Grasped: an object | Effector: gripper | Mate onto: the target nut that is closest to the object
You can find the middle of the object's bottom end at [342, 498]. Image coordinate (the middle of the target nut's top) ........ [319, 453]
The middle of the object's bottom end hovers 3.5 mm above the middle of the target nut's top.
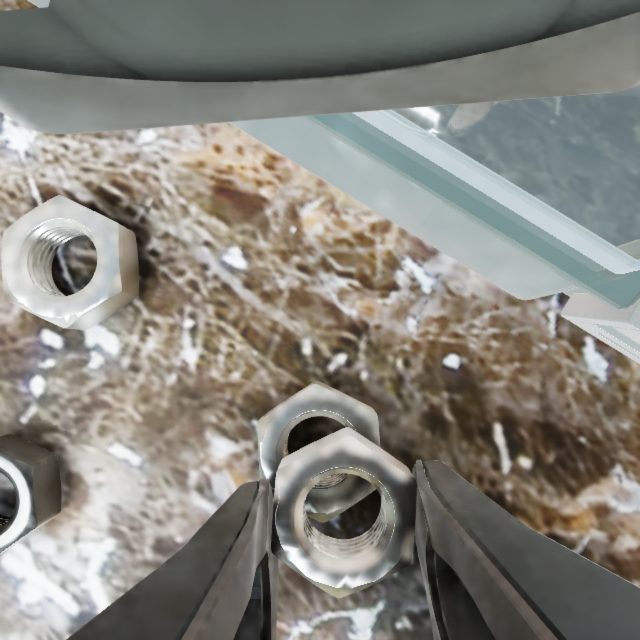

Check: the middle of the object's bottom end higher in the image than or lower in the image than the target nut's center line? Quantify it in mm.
7.7 mm lower

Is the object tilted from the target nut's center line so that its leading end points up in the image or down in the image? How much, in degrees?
0°

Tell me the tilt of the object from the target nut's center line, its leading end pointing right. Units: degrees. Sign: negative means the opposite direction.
0

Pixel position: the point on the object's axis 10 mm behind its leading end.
[343, 514]

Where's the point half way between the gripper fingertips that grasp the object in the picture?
[342, 506]

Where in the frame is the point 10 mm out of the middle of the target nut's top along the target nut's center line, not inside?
[317, 464]

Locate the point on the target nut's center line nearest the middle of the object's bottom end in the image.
[318, 457]

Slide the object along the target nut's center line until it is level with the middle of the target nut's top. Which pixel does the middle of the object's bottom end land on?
[342, 494]

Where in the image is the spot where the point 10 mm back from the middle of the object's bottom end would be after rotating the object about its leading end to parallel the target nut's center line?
[343, 514]
